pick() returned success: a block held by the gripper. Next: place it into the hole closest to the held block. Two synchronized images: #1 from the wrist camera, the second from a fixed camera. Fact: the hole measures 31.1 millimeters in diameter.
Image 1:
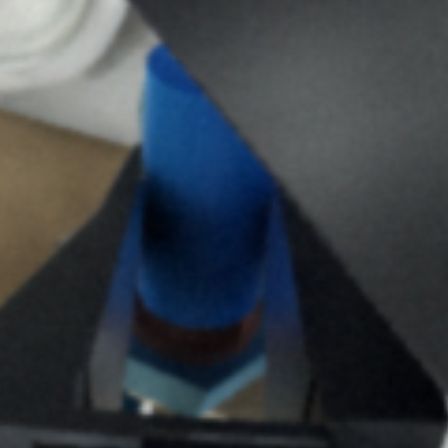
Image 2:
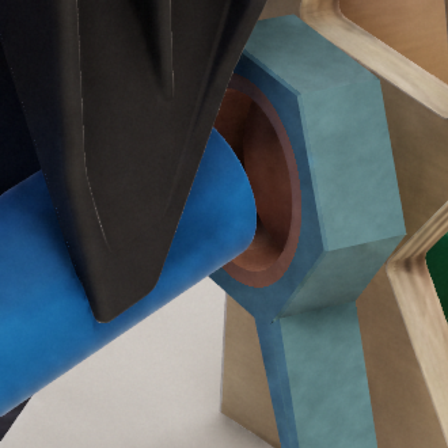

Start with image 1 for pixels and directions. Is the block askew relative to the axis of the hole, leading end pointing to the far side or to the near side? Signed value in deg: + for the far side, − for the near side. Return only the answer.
-14
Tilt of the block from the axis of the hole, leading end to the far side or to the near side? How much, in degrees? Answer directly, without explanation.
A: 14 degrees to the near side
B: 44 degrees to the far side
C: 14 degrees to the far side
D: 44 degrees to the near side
A
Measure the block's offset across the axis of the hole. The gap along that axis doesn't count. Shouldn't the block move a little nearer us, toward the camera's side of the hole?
No
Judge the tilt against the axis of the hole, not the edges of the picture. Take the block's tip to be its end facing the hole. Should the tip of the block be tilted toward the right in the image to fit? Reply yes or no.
no
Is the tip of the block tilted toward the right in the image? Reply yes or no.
yes
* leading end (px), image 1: [199, 287]
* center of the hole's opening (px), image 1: [191, 299]
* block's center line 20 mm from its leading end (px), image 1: [205, 221]
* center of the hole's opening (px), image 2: [240, 180]
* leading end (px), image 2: [194, 177]
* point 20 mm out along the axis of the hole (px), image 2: [138, 200]
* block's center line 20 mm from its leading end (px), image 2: [107, 234]
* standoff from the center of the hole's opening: 9 mm
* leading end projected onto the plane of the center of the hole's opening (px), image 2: [239, 168]
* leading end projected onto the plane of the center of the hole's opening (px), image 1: [192, 306]
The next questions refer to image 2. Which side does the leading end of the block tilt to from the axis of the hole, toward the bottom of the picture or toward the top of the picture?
up
